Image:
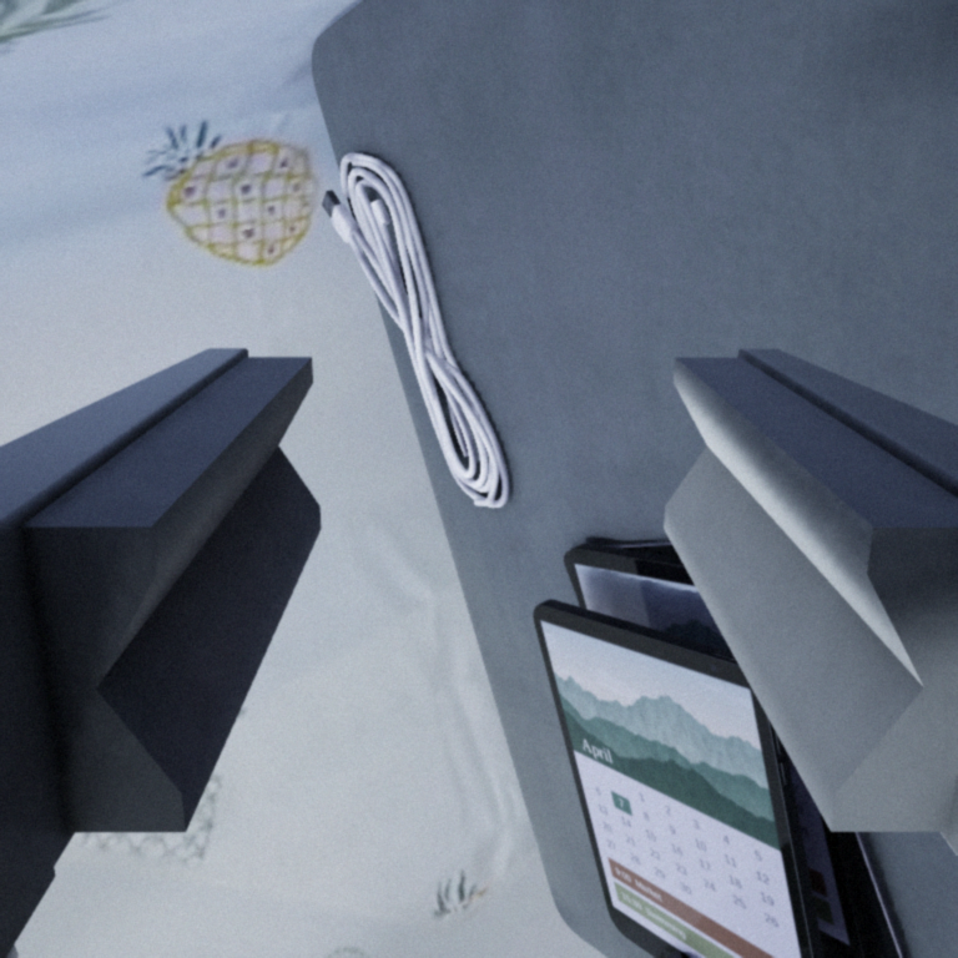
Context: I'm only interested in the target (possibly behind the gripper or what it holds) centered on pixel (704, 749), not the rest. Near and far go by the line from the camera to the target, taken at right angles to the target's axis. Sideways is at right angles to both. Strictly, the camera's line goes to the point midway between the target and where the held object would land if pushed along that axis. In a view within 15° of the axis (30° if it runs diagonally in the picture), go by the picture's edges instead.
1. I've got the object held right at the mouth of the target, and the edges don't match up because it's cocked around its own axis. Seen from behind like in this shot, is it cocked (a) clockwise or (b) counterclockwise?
a

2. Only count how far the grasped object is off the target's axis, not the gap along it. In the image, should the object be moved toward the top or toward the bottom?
Top
